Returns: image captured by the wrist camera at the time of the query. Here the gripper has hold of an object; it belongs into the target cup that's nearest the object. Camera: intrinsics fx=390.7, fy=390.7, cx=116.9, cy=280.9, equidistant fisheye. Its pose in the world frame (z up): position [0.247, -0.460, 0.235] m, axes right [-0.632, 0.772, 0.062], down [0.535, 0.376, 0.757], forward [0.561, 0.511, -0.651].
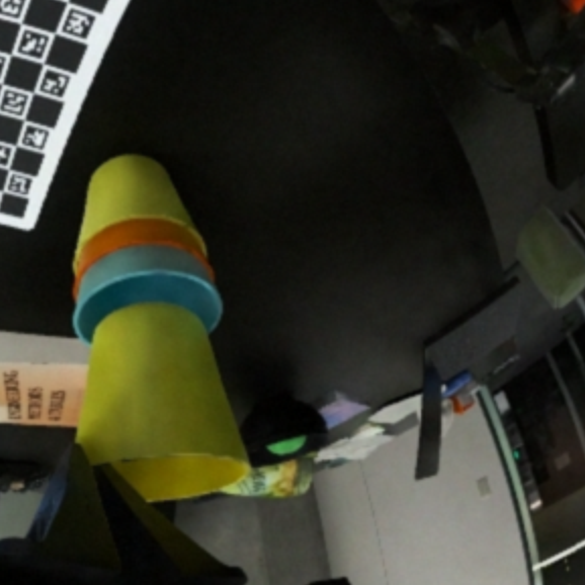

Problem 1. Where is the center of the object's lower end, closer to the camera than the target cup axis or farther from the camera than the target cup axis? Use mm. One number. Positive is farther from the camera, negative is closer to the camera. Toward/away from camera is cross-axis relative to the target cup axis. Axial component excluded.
7.1
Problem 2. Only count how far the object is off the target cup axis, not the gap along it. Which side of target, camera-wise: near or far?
Far.
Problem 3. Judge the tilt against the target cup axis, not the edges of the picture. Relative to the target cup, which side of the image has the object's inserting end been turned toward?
Right
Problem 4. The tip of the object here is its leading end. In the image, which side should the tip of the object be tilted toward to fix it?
Left
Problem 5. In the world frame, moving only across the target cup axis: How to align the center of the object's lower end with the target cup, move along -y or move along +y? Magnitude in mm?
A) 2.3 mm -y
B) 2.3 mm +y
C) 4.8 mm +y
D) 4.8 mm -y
D
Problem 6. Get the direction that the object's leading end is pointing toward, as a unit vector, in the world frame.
[0.01, 0.07, -1.00]
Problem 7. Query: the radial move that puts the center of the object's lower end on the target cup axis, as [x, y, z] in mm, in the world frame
[-5.2, -4.8, 0.0]
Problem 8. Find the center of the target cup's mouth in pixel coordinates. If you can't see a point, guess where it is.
[148, 321]
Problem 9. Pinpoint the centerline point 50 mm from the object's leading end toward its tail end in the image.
[155, 421]
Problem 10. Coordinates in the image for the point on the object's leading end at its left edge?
[96, 339]
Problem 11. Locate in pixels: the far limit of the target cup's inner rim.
[153, 356]
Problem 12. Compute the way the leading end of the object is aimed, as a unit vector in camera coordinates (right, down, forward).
[-0.01, -0.72, 0.69]
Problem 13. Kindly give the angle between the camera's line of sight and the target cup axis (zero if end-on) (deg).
56°
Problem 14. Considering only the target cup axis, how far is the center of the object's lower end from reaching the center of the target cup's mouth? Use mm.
3.2 mm
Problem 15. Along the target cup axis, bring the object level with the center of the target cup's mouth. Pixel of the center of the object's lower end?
[148, 329]
